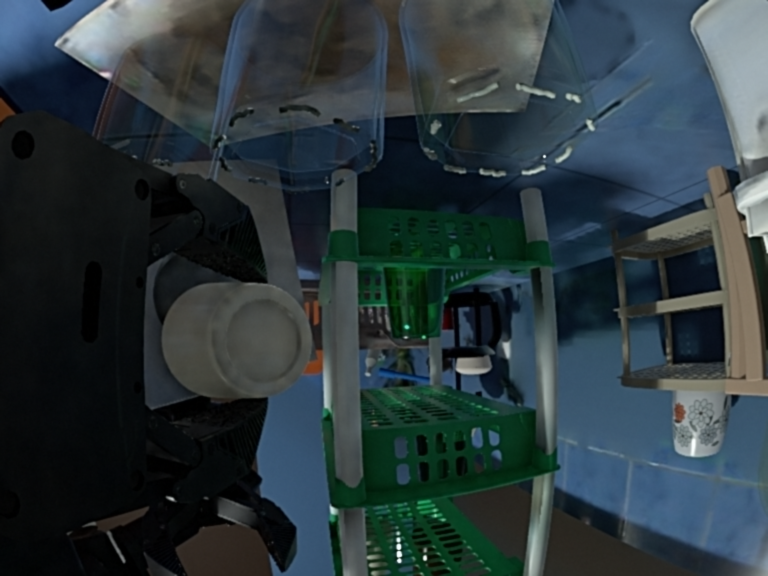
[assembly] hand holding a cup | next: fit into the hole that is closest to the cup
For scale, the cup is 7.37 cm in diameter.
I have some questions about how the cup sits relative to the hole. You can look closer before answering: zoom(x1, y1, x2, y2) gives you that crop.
zoom(30, 100, 410, 480)
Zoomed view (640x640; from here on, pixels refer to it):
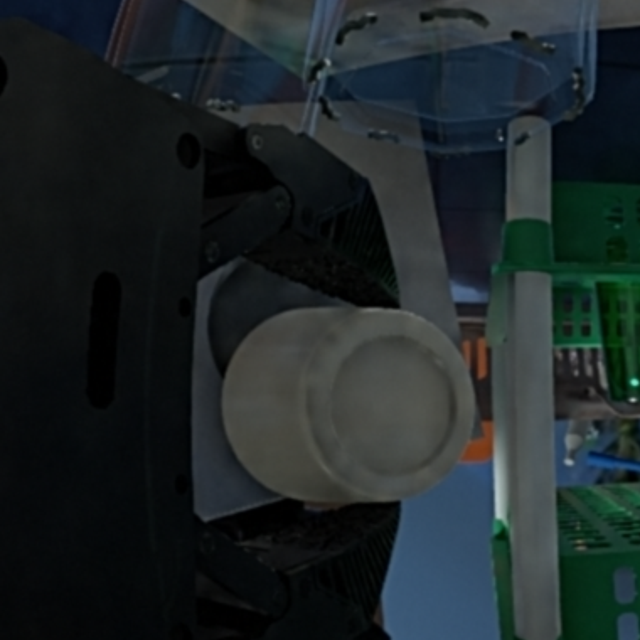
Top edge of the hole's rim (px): [310, 232]
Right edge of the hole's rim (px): [389, 334]
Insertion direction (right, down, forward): [-0.62, 0.14, 0.78]
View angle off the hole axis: 12°
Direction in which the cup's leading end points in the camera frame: [-0.67, 0.13, 0.73]
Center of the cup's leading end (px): [314, 404]
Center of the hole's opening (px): [300, 325]
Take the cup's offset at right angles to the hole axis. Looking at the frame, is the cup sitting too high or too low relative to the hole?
Too low
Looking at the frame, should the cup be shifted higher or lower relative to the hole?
Higher
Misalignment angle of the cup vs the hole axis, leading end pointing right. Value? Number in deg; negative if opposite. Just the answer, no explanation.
-4
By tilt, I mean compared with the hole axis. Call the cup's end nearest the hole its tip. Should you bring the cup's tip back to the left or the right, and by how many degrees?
The right, 4°
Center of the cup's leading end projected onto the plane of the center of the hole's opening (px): [310, 404]
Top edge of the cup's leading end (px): [320, 309]
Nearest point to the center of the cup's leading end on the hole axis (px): [304, 322]
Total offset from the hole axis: 31.7 mm
